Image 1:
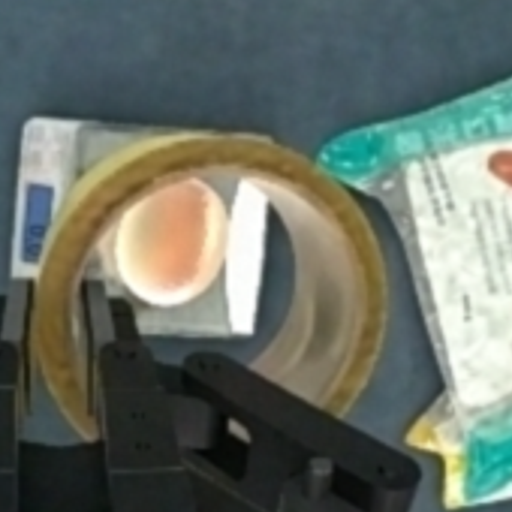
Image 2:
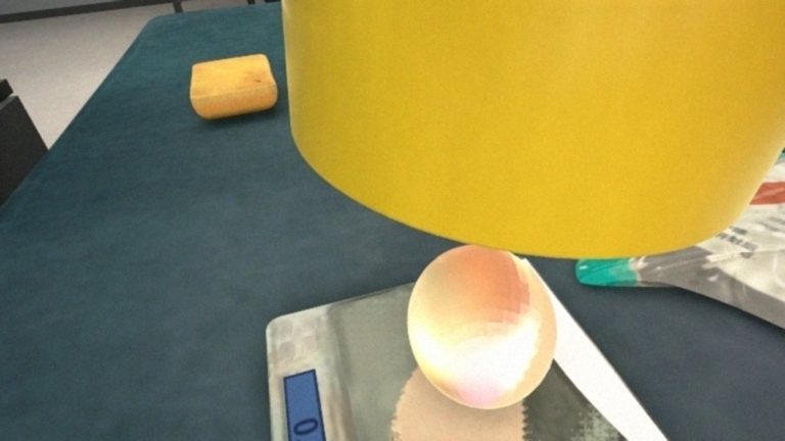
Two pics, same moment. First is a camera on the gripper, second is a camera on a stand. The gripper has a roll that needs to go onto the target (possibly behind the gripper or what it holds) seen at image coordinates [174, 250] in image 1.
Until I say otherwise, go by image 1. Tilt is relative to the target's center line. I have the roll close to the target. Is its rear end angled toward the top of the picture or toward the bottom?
Bottom
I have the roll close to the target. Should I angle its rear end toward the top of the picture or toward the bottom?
Top
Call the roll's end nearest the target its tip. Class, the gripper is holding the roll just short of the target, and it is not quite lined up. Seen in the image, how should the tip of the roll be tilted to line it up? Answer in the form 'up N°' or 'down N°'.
down 2°
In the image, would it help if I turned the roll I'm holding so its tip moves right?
Yes
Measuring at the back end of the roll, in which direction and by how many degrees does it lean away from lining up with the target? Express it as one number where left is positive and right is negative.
-7°
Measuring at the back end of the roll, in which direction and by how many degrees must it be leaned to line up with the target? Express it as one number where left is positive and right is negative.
+7°
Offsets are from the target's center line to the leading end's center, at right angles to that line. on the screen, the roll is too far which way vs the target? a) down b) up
a
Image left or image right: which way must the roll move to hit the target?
Image left
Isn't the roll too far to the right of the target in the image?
Yes
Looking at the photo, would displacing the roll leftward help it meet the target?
Yes
